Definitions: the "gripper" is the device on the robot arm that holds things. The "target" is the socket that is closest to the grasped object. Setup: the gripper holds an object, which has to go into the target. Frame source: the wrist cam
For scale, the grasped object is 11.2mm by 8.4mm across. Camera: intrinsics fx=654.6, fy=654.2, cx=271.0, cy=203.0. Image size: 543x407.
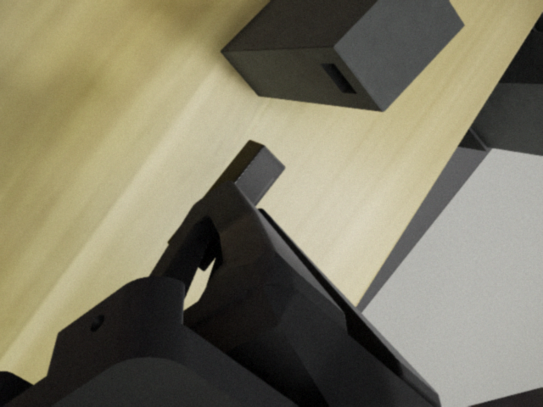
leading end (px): (268, 153)
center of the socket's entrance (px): (338, 78)
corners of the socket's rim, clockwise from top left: (319, 63), (333, 63), (357, 93), (342, 92)
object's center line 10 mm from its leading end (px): (247, 179)
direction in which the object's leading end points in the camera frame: [0.61, -0.78, 0.14]
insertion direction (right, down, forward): [0.68, -0.72, 0.14]
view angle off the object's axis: 79 deg
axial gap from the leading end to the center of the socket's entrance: 30.3 mm
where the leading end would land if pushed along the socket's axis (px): (336, 81)
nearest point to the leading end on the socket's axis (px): (268, 151)
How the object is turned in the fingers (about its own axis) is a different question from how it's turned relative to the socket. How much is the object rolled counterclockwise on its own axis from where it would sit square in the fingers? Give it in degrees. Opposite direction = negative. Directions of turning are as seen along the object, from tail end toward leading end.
-6
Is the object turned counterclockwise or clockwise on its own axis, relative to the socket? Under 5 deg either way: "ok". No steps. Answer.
clockwise
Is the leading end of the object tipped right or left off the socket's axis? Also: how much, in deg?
left, 5 deg
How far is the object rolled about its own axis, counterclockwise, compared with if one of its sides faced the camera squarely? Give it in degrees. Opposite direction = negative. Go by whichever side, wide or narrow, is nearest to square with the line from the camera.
-33
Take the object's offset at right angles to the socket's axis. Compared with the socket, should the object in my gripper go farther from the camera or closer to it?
It should go closer to the camera.
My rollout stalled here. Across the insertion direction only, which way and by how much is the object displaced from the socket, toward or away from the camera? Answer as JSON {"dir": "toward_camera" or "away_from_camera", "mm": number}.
{"dir": "away_from_camera", "mm": 2.7}
